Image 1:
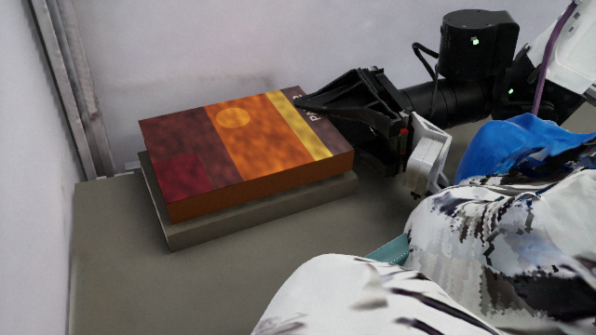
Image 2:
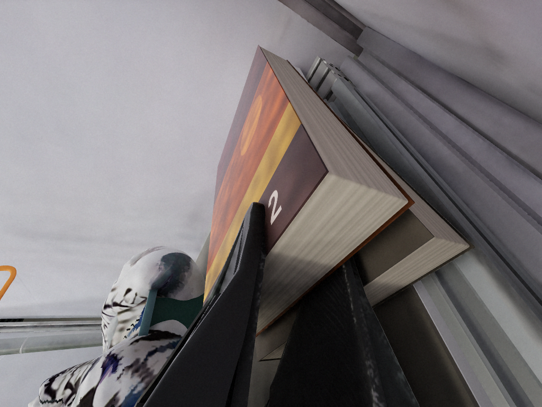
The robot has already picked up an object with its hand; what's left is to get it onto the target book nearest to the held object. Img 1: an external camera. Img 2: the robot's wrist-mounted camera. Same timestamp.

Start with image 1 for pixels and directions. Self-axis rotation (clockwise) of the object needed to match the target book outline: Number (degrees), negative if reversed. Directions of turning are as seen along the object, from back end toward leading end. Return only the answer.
-1
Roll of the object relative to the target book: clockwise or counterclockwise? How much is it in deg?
Clockwise, 1°
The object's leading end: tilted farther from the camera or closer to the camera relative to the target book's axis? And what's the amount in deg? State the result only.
Farther, 2°
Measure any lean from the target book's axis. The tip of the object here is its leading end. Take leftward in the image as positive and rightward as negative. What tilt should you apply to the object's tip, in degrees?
2°
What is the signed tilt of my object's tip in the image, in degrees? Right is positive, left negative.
2°
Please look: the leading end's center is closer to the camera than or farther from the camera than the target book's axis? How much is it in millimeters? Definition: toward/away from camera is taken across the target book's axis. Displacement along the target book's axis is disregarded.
Farther, 7.5 mm
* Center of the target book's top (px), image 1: [246, 164]
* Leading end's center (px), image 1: [245, 155]
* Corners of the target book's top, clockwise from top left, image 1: [136, 152], [303, 114], [359, 177], [166, 236]
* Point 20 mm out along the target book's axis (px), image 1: [246, 149]
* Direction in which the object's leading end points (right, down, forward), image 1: [-0.04, 0.75, 0.66]
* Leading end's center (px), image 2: [269, 178]
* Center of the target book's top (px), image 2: [273, 186]
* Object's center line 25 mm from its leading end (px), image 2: [238, 168]
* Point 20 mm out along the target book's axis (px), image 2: [250, 180]
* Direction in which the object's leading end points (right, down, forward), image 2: [0.90, 0.22, 0.37]
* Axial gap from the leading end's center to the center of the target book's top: 7.0 mm
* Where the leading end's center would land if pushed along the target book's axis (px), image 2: [277, 180]
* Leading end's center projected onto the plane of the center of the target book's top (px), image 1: [245, 160]
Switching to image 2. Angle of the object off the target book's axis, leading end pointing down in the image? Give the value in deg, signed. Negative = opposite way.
0
